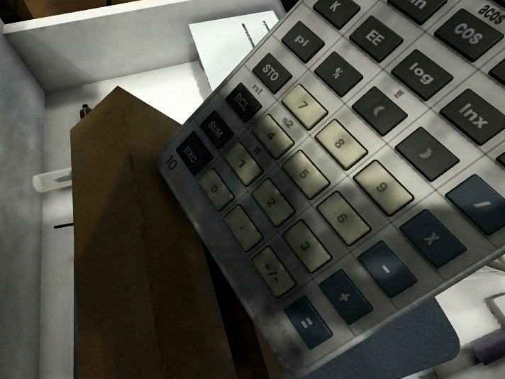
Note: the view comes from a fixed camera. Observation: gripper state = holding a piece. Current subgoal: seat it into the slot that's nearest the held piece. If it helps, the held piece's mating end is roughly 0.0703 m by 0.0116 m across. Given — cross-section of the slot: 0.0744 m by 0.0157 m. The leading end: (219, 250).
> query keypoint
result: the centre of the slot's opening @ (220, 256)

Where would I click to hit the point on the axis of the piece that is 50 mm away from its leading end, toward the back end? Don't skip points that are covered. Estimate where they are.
(363, 127)

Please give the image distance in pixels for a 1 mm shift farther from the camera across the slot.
1.6

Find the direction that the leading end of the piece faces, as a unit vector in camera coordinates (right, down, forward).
[-0.70, 0.66, 0.28]

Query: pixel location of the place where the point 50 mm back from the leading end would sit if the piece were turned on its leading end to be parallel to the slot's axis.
(391, 160)

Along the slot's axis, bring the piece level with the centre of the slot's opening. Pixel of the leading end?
(200, 260)

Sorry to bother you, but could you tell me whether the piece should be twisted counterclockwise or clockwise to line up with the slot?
Clockwise

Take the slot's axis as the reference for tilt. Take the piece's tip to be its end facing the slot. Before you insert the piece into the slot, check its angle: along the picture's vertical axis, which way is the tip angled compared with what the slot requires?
Down

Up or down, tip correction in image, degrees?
Up 11°

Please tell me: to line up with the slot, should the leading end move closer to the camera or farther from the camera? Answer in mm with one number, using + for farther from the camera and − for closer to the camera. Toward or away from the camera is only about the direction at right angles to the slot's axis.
+11

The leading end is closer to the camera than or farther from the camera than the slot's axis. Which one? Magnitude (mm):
closer, 11 mm

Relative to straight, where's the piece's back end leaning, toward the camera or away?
It's leaning away from the camera.

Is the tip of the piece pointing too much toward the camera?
Yes
